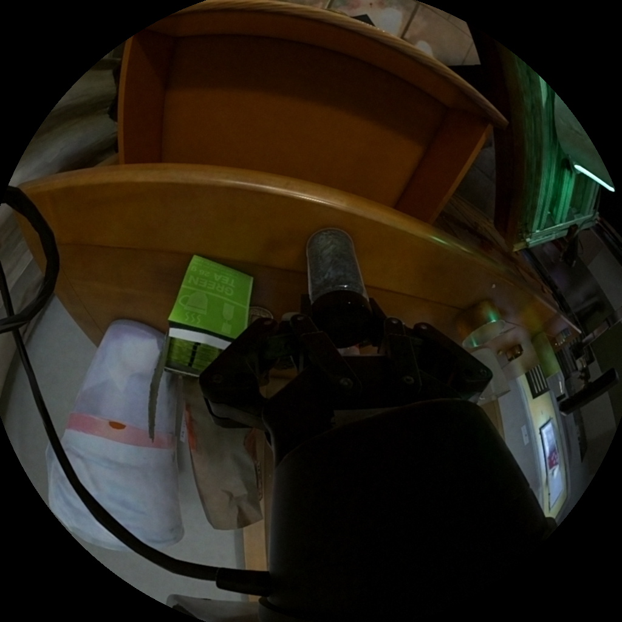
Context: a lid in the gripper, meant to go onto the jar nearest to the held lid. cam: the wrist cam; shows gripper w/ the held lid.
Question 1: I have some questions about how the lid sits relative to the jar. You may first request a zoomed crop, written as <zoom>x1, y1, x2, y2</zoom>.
<zoom>290, 250, 400, 360</zoom>
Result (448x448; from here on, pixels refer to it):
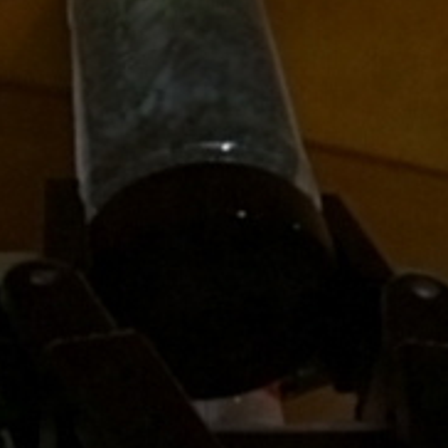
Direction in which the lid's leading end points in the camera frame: [-0.01, -0.67, 0.75]
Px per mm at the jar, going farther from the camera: 3.4
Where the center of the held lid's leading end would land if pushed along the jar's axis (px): [199, 233]
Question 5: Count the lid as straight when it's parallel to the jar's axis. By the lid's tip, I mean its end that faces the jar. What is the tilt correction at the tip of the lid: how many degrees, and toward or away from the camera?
11° toward the camera
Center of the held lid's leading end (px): [203, 264]
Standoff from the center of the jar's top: 6.7 mm
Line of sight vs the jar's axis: 53°
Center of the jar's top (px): [200, 234]
